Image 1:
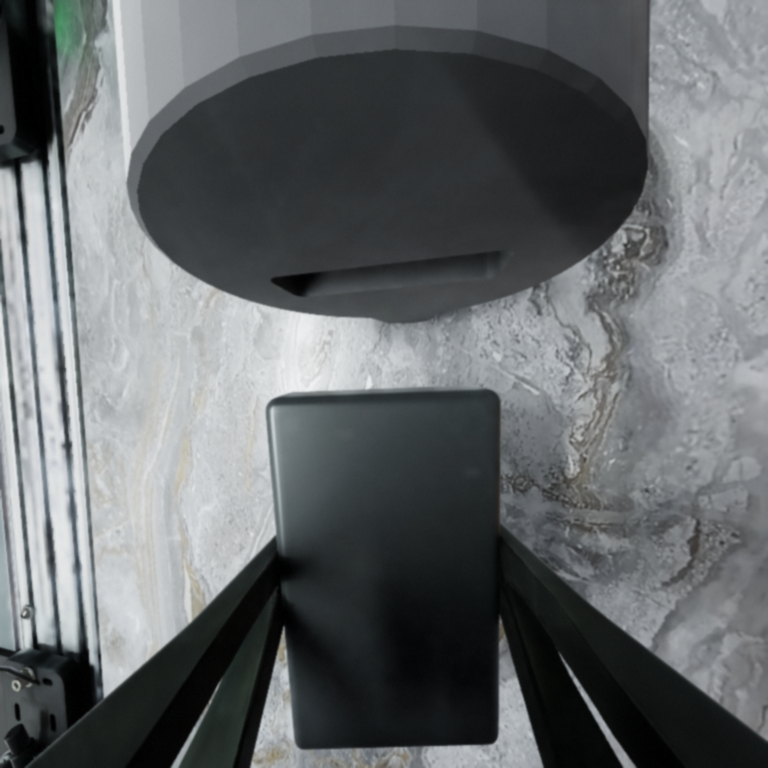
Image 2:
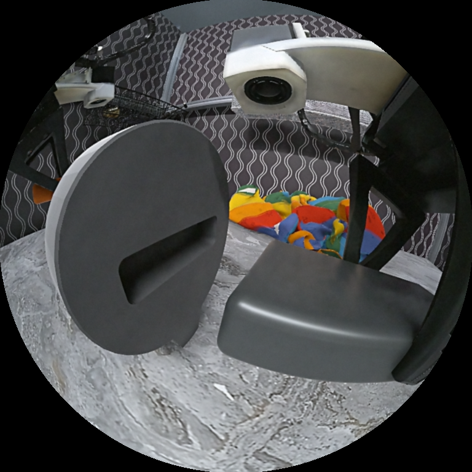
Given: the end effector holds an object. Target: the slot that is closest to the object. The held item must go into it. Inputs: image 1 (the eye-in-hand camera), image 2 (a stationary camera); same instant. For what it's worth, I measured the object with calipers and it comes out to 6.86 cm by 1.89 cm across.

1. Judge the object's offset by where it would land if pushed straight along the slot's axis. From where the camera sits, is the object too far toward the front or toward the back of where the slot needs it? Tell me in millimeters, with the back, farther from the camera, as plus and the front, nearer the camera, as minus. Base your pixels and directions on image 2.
-2.0 mm
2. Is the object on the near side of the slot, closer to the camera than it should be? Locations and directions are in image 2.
Yes
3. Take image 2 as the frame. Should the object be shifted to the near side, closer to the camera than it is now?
No
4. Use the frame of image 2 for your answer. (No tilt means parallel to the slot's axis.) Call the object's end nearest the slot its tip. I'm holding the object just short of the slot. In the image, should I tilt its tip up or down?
Down
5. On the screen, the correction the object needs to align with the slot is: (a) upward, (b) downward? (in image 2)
(a) upward
